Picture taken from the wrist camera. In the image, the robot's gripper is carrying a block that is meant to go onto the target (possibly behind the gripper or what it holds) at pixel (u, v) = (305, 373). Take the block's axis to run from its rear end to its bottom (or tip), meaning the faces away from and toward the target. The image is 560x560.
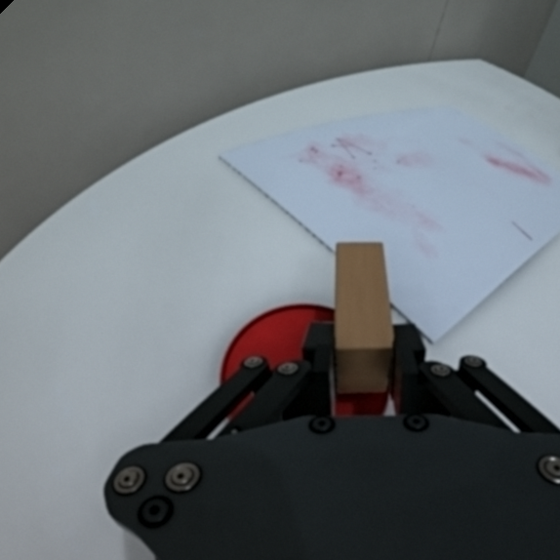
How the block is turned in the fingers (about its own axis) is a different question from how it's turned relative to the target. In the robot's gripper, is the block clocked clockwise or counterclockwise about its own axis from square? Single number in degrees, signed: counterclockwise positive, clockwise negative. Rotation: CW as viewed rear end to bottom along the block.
1

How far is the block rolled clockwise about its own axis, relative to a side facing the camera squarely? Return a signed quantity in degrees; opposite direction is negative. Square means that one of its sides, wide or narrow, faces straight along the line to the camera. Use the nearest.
-4

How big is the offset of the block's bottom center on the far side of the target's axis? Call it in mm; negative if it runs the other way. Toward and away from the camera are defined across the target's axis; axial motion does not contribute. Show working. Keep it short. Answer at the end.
Bottom at (359, 339), target at (305, 373)
Gap along the axis ≈ 3.1 mm
Pushed straight on, it lands at (358, 343)
Its miss has a component of 39.6 px away from the camera
Scale that way ≈ 2.34 px/mm
Offset = 39.6 / 2.34 = 16.9 mm
So: 16.9

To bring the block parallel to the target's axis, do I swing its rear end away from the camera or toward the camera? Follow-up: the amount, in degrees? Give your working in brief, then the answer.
Bottom at (359, 339)
20 mm back along its center line: (361, 306)
If it were straight, that would be at (369, 308)
The difference has a component of 0.4 px away from the camera
At about 2.36 px/mm, that's 0.4 / 2.36 = 0.2 mm
Its rear end leans asin(0.2 / 20) = 1° that way, so its bottom points toward the camera
So: Toward, 1°

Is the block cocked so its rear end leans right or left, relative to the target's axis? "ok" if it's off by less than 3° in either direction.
Left

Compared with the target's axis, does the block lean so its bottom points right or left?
Right
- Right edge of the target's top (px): (390, 390)
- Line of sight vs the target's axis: 26°
